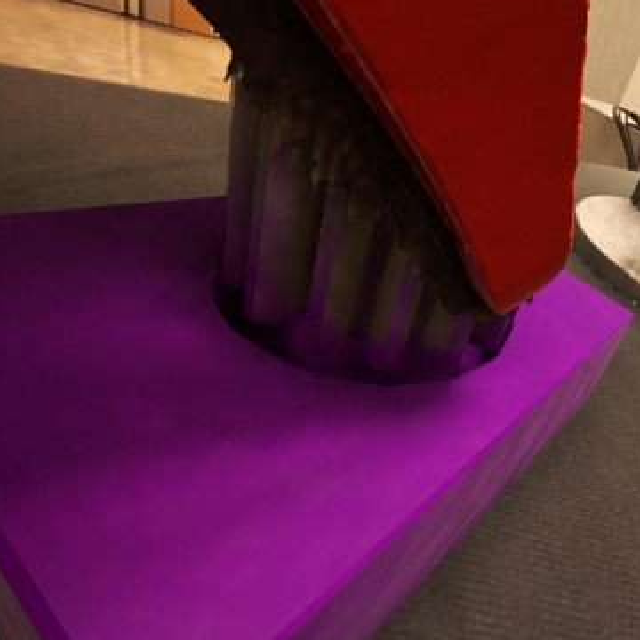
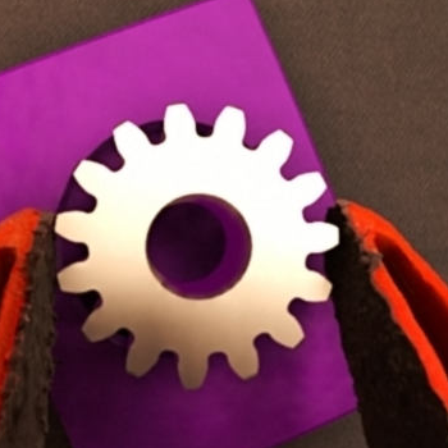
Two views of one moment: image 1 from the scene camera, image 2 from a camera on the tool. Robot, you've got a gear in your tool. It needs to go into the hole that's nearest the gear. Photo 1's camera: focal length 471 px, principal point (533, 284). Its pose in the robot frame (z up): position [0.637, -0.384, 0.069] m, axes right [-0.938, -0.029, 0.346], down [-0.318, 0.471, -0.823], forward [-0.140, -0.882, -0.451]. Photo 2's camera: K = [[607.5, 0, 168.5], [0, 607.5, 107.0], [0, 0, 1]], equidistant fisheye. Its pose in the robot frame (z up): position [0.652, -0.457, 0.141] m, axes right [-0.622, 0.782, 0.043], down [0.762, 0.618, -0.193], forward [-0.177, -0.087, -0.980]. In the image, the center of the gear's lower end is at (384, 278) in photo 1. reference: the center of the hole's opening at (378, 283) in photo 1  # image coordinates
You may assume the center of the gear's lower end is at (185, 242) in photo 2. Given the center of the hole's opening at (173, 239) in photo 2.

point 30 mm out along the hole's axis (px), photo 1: (423, 97)
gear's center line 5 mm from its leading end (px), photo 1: (390, 250)
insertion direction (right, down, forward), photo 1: [-0.35, 0.82, 0.45]
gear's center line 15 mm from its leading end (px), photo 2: (192, 244)
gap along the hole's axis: 2.5 mm
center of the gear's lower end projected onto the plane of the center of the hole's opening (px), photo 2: (184, 241)
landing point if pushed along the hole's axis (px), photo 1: (380, 291)
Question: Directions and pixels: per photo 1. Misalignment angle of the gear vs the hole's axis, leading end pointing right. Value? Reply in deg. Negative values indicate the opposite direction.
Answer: 0
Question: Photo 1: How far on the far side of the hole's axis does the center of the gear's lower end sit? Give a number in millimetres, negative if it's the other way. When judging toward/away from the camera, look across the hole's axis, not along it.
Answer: -2.1
